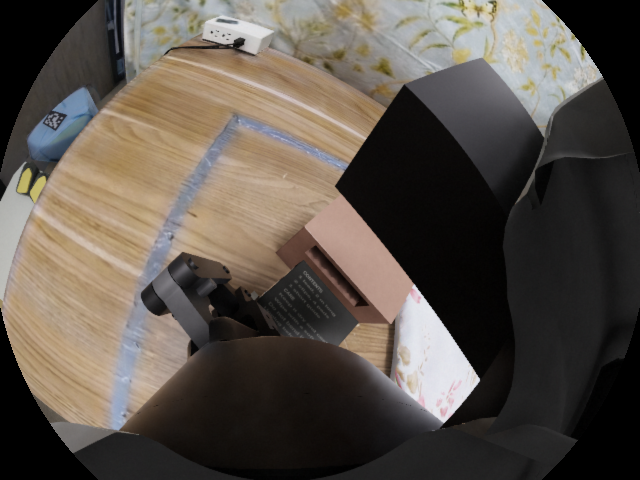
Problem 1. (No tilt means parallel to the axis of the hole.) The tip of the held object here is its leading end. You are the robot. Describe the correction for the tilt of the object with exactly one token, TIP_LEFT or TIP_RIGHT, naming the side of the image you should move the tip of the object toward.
TIP_LEFT
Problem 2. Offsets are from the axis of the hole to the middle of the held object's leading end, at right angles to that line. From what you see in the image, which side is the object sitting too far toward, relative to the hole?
The right
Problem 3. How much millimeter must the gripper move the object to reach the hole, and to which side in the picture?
1.7 mm to the left
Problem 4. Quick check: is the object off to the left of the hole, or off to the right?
It's off to the right.
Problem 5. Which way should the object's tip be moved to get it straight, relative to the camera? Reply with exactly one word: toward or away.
away
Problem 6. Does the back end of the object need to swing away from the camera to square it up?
No
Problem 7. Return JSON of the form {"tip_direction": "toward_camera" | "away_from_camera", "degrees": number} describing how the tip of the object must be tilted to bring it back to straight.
{"tip_direction": "away_from_camera", "degrees": 3}
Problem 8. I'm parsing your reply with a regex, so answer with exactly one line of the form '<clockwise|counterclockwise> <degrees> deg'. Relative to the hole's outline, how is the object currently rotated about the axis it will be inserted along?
counterclockwise 3 deg
